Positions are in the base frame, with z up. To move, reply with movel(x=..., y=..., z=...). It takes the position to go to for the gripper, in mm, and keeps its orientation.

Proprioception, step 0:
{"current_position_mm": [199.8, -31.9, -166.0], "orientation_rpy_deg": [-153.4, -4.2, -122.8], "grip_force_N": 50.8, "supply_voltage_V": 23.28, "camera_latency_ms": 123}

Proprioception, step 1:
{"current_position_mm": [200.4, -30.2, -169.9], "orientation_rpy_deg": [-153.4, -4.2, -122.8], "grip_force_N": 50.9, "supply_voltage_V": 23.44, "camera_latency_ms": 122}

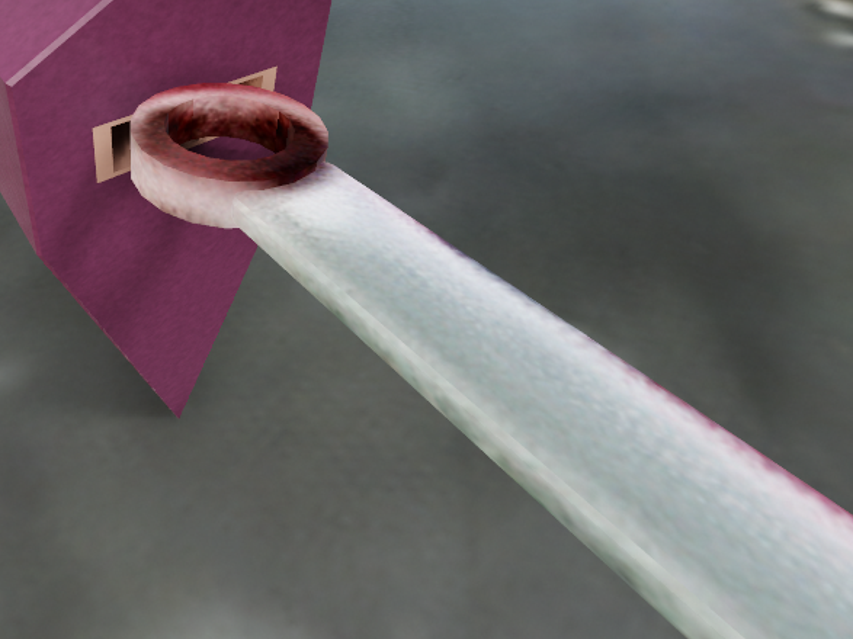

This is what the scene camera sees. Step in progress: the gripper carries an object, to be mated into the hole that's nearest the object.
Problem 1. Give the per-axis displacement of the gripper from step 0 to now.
[0.6, 1.7, -3.9]
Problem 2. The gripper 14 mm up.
movel(x=200.4, y=-30.2, z=-155.9)
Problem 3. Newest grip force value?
50.9 N
